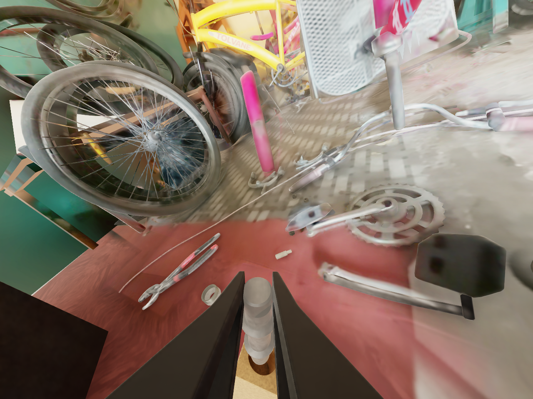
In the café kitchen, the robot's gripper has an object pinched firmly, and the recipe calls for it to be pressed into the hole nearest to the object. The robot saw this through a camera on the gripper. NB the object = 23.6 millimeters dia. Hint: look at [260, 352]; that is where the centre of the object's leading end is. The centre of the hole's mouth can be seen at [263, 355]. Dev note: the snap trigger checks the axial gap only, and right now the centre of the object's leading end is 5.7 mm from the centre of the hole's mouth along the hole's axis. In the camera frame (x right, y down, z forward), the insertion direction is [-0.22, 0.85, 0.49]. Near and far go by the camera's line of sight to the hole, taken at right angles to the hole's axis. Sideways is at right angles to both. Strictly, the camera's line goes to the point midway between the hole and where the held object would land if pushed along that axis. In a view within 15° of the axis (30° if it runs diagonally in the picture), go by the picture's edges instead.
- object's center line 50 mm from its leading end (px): [259, 330]
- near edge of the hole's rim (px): [255, 372]
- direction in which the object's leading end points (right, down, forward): [-0.01, 0.81, 0.59]
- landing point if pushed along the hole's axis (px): [258, 355]
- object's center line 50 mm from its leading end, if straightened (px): [274, 323]

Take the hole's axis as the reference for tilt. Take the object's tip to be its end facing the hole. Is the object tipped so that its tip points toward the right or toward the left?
Its tip points toward the right.

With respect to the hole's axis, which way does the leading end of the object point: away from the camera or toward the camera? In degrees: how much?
away, 11°

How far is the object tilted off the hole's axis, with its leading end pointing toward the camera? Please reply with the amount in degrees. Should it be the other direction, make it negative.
-11

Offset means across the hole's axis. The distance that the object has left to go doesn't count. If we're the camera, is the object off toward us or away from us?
toward us
